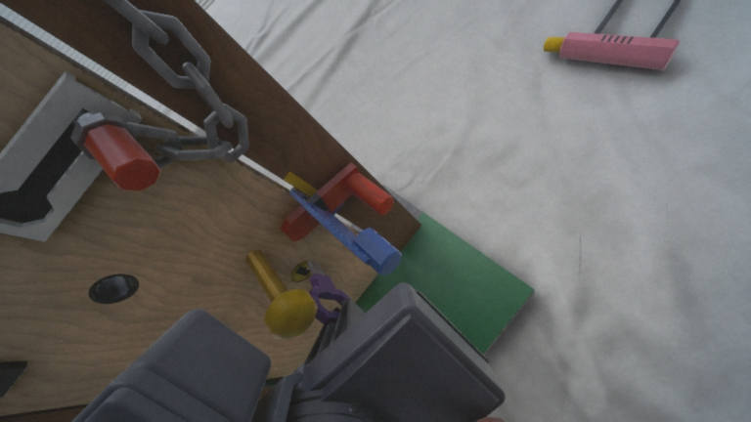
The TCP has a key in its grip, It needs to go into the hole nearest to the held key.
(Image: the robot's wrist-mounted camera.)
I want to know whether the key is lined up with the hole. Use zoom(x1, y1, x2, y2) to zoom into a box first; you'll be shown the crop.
zoom(240, 210, 340, 310)
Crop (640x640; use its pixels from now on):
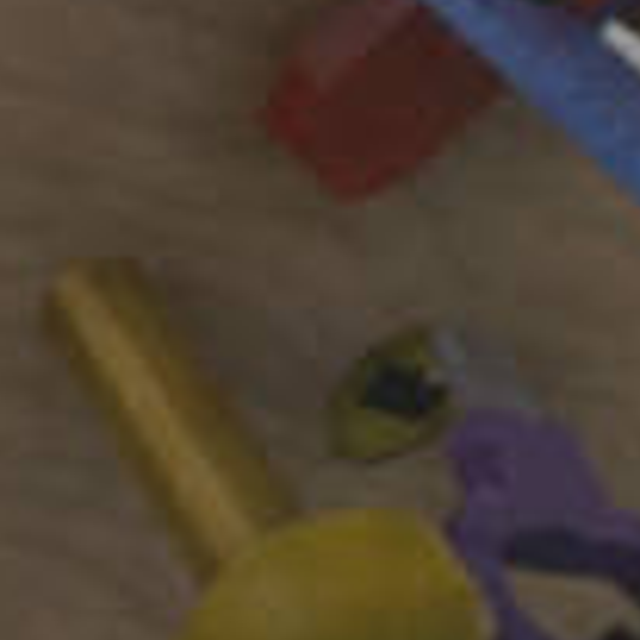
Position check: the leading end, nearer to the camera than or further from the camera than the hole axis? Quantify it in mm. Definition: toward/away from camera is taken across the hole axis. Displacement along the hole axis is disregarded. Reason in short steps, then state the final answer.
Leading end at x=461, y=331, hole at x=403, y=393
Gap along the axis ≈ 3.0 mm
Pushed straight in, it lands at x=447, y=314
Its miss has a component of 33.0 px nearer to the camera
Scale that way ≈ 5.39 px/mm
Offset = 33.0 / 5.39 = 6.1 mm
Final answer: nearer, 6.1 mm
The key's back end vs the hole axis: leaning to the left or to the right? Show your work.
Leading end at x=461, y=331
30 mm back along its center line: x=558, y=546
If it were straight, that would be at x=614, y=514
The difference has a component of 63.7 px to the left
At about 10.41 px/mm, that's 63.7 / 10.41 = 6.1 mm
Its back end leans asin(6.1 / 30) = 12° that way, so its leading end points to the right
Final answer: left
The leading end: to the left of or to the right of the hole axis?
right
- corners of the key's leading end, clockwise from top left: x=438, y=316, x=496, y=331, x=484, y=345, x=425, y=331
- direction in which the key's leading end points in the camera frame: [-0.47, -0.60, 0.65]
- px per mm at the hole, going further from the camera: 5.3
